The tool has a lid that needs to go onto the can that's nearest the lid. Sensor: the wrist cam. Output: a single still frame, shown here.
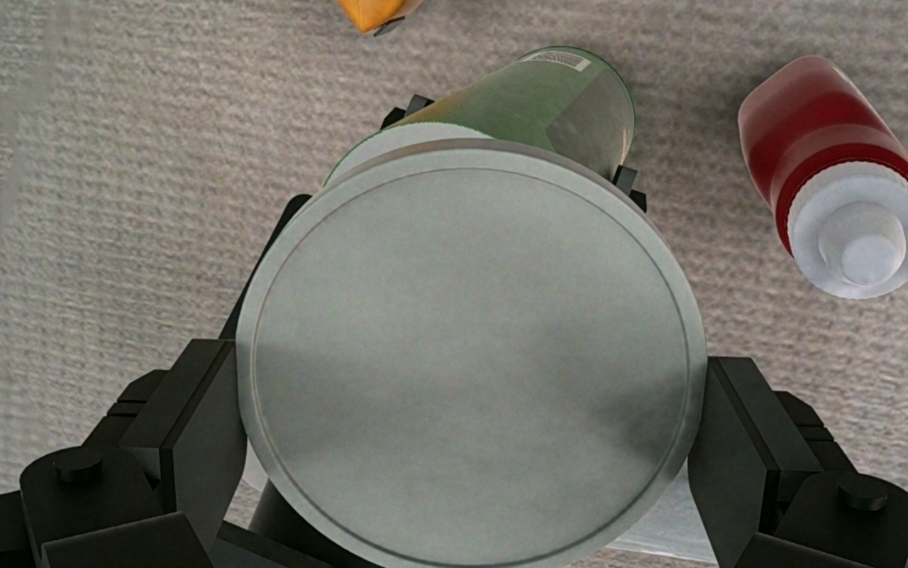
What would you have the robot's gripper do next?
Tilt the lid's tail end 12 degrees left, pivoting on its leading end. Move the lid 29.5 mm left and 12.4 mm toward the bottom of the picture. Then push it straight on.
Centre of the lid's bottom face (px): [470, 361]
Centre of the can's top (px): [435, 254]
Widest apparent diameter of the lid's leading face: 451 px
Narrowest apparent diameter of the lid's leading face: 415 px
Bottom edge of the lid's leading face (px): [469, 554]
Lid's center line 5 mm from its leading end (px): [469, 374]
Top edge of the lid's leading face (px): [471, 137]
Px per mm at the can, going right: 3.9
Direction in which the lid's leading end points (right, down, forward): [0.04, -0.33, 0.94]
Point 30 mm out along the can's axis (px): [401, 293]
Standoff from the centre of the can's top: 91.7 mm
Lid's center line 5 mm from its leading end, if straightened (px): [462, 373]
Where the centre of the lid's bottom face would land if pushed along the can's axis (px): [556, 212]
